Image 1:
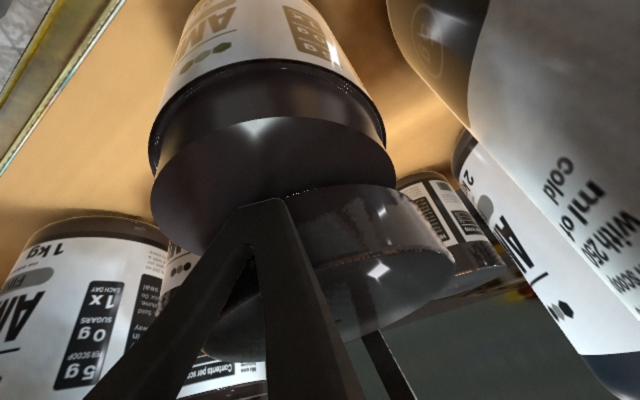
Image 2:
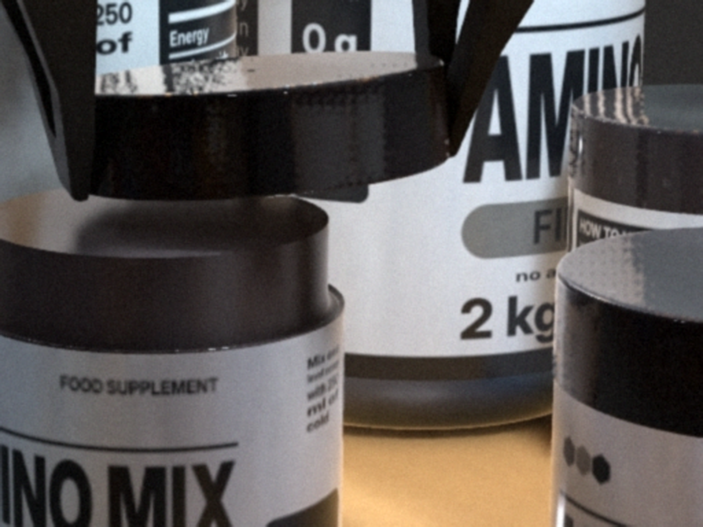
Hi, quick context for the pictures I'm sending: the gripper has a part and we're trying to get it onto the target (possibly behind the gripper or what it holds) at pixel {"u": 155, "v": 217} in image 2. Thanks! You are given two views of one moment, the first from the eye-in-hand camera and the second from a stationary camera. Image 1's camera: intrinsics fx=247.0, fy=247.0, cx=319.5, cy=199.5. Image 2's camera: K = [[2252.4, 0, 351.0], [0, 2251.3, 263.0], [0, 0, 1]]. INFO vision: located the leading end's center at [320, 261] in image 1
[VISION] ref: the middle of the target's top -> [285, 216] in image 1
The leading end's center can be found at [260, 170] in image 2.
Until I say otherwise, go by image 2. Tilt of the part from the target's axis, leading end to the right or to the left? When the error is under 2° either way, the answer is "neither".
Right

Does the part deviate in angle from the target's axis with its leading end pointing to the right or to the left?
Right

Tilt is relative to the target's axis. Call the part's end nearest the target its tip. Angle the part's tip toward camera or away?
away

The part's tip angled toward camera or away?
toward

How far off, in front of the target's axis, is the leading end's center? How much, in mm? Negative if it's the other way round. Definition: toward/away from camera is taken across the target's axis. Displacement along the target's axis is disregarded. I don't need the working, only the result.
-10.1

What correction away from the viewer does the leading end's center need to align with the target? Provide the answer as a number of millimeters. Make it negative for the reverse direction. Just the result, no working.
-10.1
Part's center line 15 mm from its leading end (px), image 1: [330, 295]
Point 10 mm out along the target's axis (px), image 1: [289, 240]
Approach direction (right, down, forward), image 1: [-0.20, -0.78, 0.59]
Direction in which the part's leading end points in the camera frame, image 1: [-0.26, -0.72, 0.64]
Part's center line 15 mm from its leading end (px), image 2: [256, 109]
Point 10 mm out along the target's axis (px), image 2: [155, 176]
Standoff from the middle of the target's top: 9.6 mm
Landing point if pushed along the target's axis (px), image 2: [260, 208]
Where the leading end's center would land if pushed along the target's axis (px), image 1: [315, 242]
